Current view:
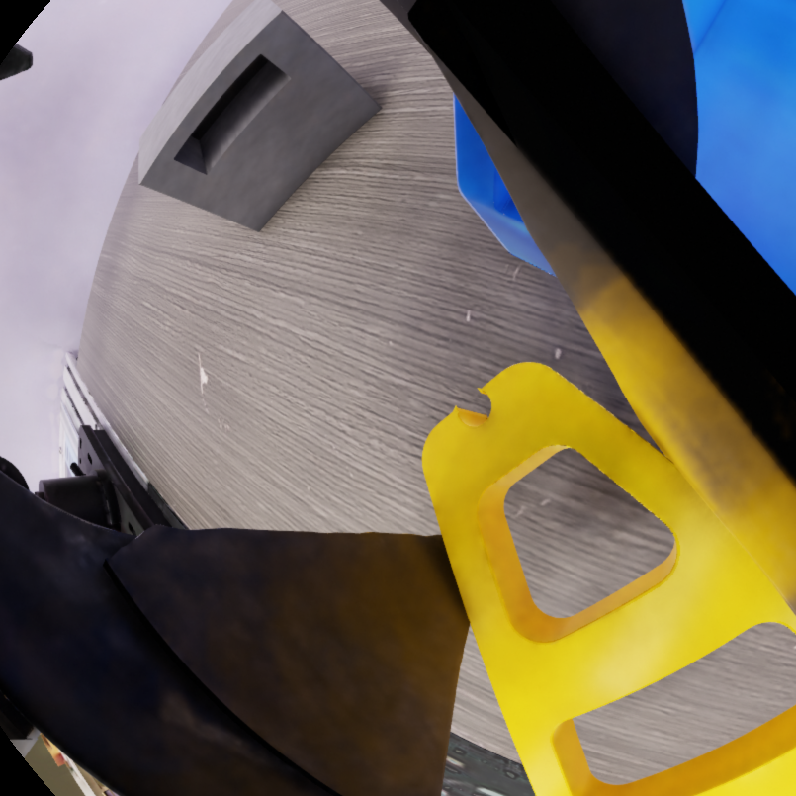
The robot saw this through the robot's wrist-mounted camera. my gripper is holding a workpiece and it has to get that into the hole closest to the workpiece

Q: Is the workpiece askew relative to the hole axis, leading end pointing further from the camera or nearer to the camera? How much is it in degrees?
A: 10.0° further

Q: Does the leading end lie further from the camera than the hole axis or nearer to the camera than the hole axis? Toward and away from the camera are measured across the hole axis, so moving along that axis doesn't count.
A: further
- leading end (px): [481, 401]
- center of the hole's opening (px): [229, 116]
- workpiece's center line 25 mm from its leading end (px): [542, 494]
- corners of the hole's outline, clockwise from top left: [260, 53], [291, 78], [207, 175], [173, 159]
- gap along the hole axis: 156 mm
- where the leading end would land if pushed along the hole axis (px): [283, 94]
